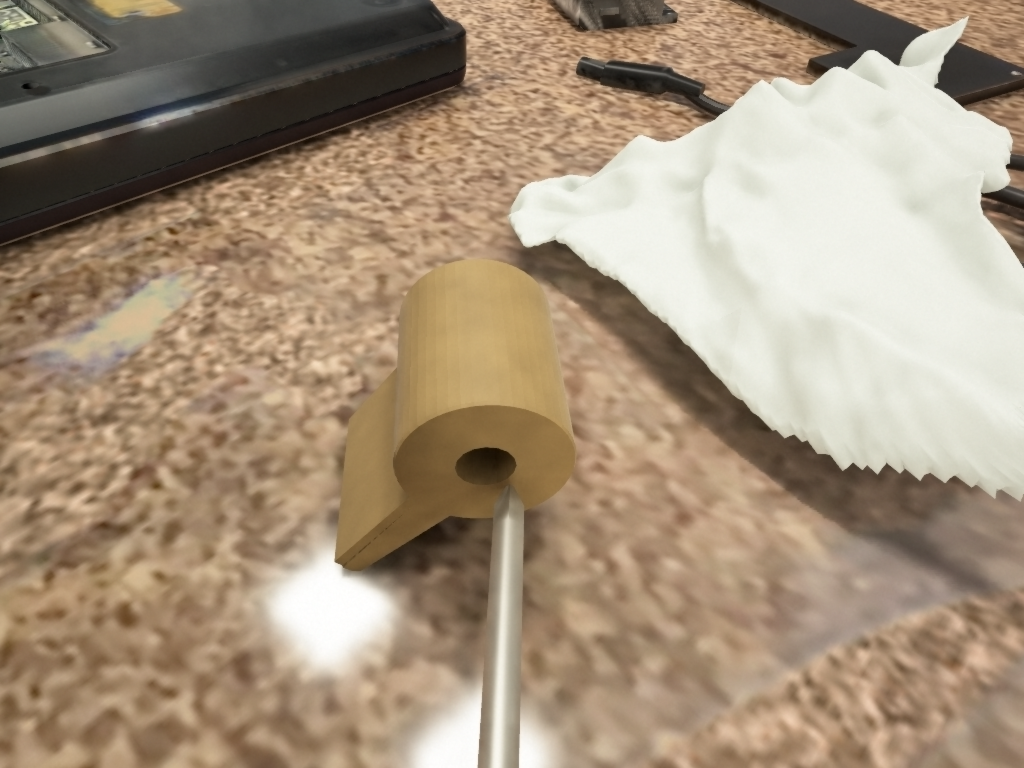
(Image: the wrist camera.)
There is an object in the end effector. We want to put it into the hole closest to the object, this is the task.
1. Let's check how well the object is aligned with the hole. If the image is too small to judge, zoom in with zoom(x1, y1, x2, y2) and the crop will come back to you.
zoom(360, 380, 660, 680)
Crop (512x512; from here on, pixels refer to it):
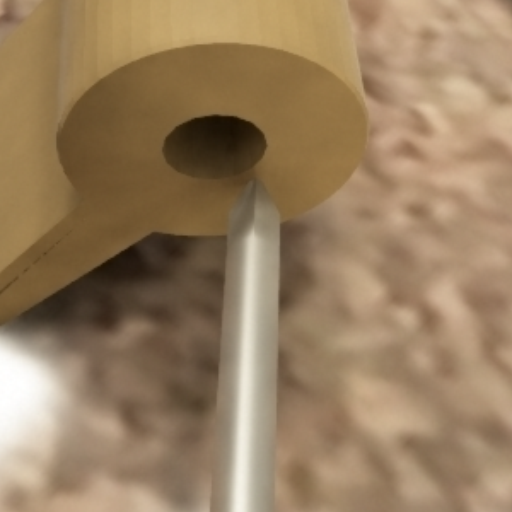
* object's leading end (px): (255, 181)
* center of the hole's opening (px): (214, 148)
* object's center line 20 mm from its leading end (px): (249, 343)
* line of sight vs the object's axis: 45 deg
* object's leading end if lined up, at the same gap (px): (215, 159)
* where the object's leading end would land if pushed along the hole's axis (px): (254, 169)
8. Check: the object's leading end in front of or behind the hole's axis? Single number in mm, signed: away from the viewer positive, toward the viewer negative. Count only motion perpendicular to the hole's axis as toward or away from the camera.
+4.1
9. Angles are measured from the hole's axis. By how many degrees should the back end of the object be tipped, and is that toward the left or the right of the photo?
6°, toward the right.
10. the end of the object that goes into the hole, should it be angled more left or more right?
left
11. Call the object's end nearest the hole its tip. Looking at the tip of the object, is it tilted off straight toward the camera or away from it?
Away
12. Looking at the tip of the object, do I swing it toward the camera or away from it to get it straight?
Toward
